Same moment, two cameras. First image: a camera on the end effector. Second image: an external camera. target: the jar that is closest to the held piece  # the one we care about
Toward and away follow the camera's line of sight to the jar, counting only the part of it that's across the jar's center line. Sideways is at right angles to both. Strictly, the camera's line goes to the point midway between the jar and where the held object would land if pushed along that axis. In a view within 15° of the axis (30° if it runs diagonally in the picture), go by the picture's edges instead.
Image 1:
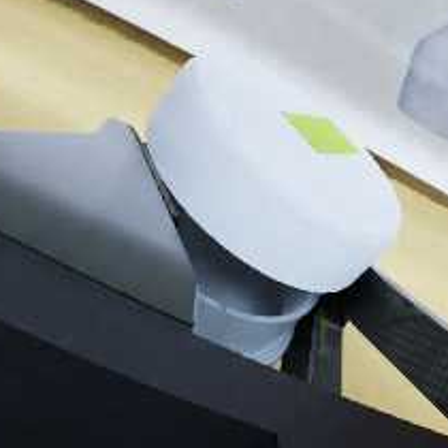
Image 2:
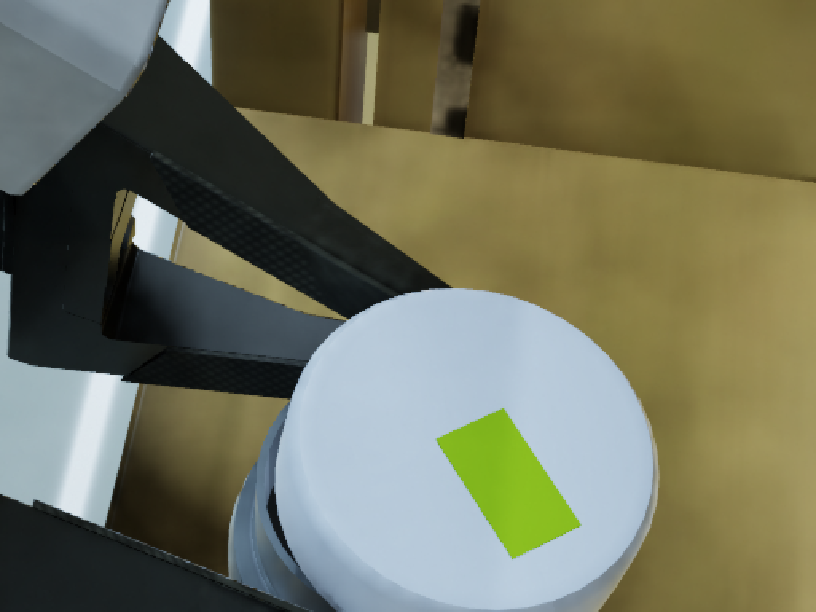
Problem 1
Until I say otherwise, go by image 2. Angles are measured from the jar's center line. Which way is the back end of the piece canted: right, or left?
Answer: It's canted right.
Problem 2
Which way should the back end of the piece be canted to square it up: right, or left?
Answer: It should be canted left.
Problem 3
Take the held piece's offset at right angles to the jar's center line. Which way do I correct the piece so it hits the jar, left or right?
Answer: left
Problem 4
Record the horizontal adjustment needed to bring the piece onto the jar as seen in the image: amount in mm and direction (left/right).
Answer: 5.5 mm left
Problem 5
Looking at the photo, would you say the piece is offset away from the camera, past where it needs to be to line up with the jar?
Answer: No
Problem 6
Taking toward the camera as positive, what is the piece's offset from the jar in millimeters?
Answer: 2.9 mm
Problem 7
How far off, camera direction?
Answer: 2.9 mm too close to the camera.
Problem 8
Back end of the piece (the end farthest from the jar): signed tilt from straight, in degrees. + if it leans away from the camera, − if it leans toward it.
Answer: -3°
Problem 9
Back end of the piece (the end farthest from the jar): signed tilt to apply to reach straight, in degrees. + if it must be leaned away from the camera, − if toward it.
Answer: 3°
